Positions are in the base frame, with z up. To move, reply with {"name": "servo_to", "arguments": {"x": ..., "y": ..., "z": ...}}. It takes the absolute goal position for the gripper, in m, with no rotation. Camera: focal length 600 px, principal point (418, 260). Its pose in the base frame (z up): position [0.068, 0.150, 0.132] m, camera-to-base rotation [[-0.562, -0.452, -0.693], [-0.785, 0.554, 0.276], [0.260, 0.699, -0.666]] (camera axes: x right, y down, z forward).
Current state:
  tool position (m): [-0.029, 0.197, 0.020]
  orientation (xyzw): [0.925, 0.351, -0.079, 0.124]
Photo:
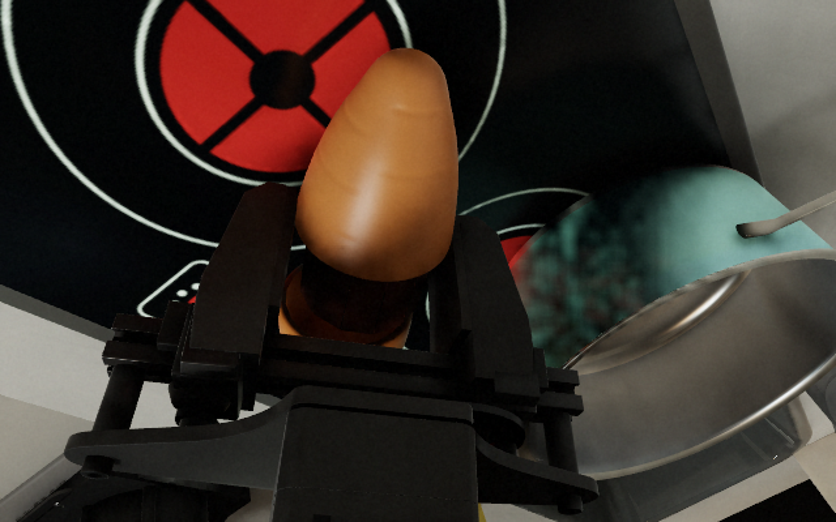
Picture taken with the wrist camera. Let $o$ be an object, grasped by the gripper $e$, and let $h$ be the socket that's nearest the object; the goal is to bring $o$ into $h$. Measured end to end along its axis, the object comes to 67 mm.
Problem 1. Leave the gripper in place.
{"name": "servo_to", "arguments": {"x": -0.029, "y": 0.197, "z": 0.020}}
